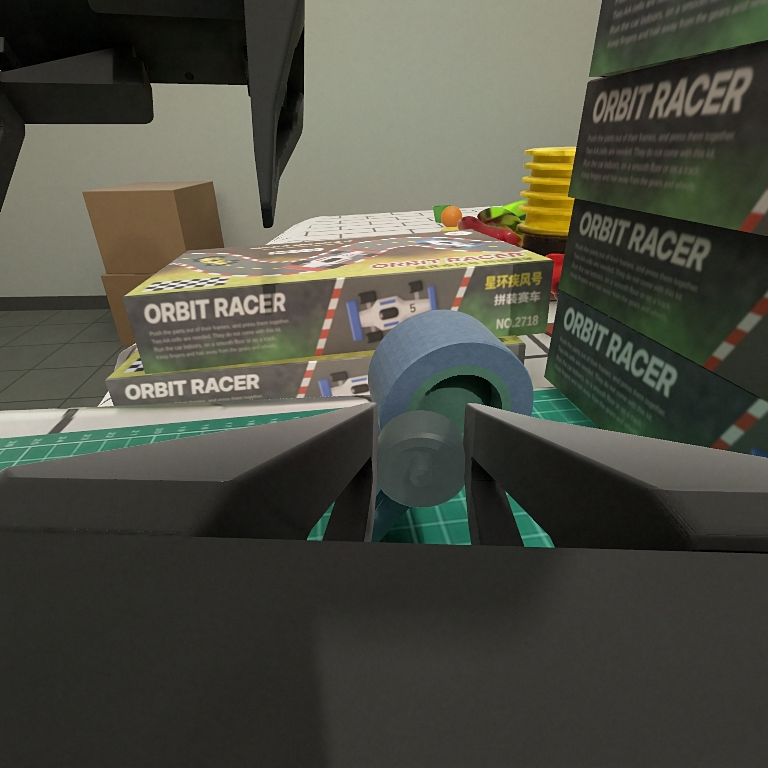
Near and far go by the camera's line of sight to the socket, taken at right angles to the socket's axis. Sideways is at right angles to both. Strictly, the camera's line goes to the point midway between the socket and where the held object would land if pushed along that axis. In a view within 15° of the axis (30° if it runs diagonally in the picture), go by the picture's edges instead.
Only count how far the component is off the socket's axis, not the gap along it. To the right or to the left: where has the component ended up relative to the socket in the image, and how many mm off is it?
To the left, 12 mm

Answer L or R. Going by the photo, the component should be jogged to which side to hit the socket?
R

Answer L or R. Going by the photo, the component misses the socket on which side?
L

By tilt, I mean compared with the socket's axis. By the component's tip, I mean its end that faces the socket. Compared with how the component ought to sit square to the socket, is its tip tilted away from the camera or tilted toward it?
Away from the camera

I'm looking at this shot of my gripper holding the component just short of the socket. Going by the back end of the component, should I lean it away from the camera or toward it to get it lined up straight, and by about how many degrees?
Away from the camera, 6°

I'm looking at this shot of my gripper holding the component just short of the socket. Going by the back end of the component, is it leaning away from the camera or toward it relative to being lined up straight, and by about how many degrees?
Toward the camera, 6°

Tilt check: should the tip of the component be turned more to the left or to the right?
left

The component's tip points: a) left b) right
b
